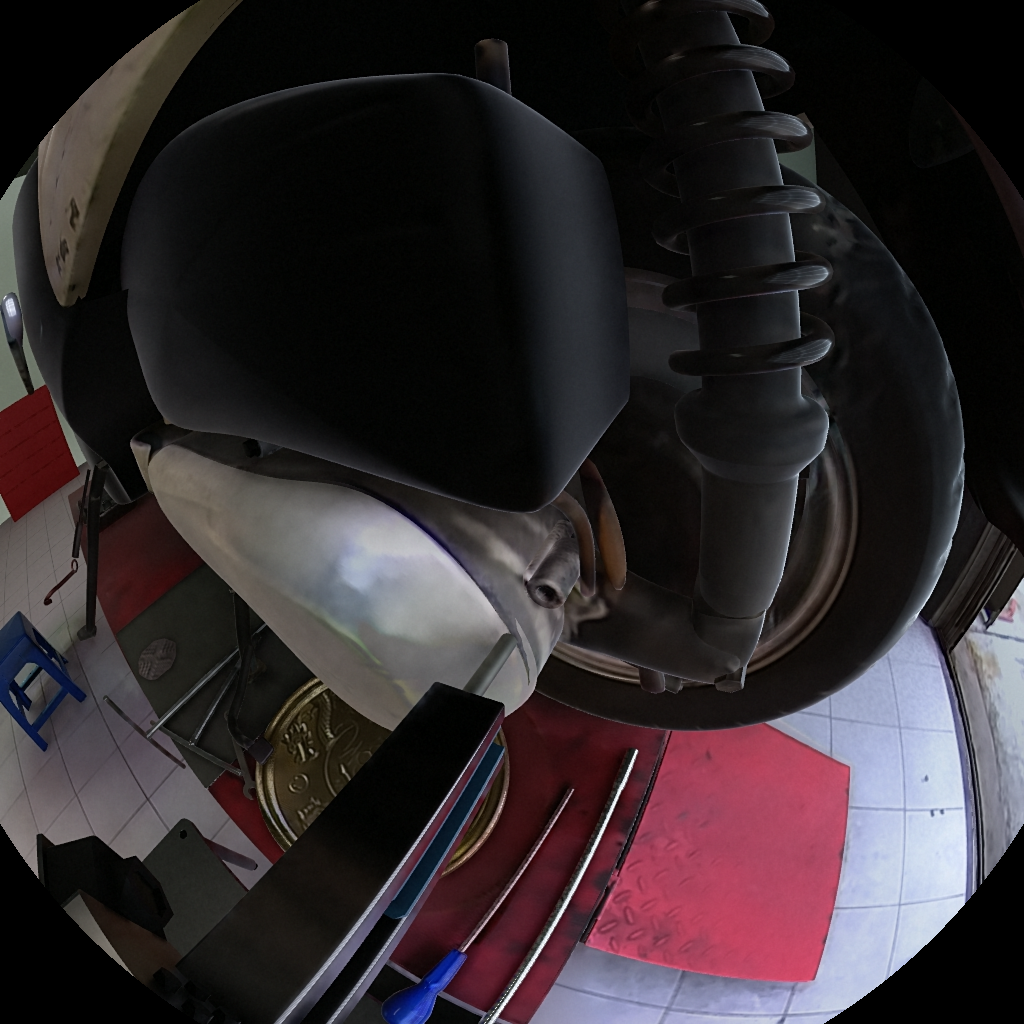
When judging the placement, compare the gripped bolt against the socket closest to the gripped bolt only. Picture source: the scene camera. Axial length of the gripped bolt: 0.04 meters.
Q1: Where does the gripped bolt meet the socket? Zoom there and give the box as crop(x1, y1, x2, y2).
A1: crop(450, 540, 640, 730)
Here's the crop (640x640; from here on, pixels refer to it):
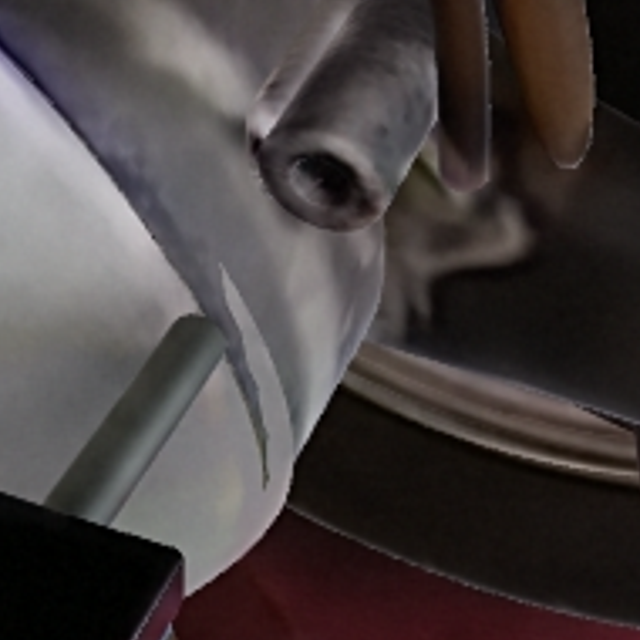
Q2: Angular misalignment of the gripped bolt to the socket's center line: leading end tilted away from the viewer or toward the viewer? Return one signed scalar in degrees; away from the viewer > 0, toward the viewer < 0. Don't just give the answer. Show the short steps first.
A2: If it were straight, the gripped bolt would be seen about 58° from end-on
It's seen about 47° from end-on
Its tail end leans 58 - 47 = 11° toward the viewer, so its leading end points away from the viewer
Answer: 11
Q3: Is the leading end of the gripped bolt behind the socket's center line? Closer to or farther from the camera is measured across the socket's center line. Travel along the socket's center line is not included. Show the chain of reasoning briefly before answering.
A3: Leading end at (201, 334), socket at (319, 183)
Gap along the axis ≈ 20.8 mm
Pushed straight in, it lands at (292, 198)
Its miss has a component of 26.4 px away from the viewer
Scale that way ≈ 5.94 px/mm
Offset = 26.4 / 5.94 = 4.4 mm
Answer: Yes
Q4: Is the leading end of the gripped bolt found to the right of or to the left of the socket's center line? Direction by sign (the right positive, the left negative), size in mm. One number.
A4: -1.6
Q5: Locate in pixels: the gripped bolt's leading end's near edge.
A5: (213, 316)
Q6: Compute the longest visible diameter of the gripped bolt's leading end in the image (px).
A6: 60
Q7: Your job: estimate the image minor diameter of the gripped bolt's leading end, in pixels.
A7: 41
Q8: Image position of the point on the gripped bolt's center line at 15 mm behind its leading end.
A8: (134, 432)
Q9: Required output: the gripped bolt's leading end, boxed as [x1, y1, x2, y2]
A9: [174, 310, 230, 357]
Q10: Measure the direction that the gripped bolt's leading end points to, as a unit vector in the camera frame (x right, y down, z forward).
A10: [0.40, -0.37, 0.84]
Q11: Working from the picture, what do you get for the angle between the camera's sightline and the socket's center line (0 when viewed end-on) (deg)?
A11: 50
